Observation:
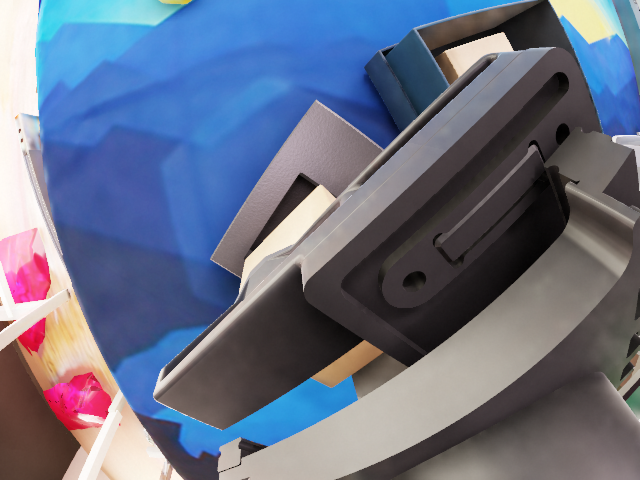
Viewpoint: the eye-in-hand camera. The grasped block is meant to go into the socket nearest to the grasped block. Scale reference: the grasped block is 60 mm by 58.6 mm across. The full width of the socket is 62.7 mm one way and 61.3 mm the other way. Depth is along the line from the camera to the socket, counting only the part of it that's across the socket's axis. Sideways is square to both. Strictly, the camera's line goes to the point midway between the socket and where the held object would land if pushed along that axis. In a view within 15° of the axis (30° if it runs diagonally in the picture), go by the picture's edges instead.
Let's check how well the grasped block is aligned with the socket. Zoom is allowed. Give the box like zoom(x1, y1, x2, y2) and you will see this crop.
zoom(200, 110, 440, 350)
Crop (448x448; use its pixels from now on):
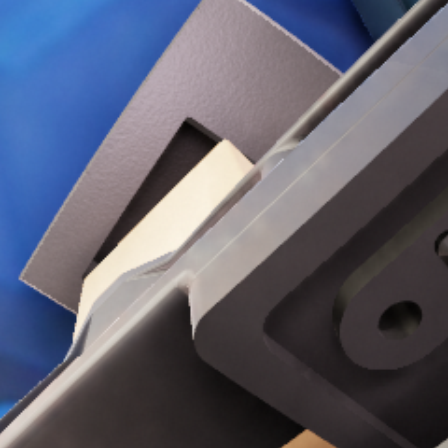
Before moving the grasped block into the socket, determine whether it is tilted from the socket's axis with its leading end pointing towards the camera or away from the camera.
towards
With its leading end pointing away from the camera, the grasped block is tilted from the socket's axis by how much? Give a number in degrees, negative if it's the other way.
-11
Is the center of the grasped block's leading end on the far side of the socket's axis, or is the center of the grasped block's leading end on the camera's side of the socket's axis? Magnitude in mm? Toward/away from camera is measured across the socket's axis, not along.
far side, 4 mm
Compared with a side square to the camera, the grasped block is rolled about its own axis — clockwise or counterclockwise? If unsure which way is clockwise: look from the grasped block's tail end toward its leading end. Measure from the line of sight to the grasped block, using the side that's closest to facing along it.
counterclockwise
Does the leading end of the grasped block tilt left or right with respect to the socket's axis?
right
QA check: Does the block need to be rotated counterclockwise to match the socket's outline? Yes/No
Yes
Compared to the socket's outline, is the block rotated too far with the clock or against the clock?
with
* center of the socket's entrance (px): (211, 249)
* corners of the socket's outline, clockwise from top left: (187, 115), (338, 220), (233, 369), (80, 278)
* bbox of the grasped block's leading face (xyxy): [83, 136, 352, 379]
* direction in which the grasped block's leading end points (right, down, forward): [-0.12, -0.43, 0.89]
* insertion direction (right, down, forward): [-0.15, -0.20, 0.97]
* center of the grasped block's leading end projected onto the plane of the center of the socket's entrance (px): (215, 261)
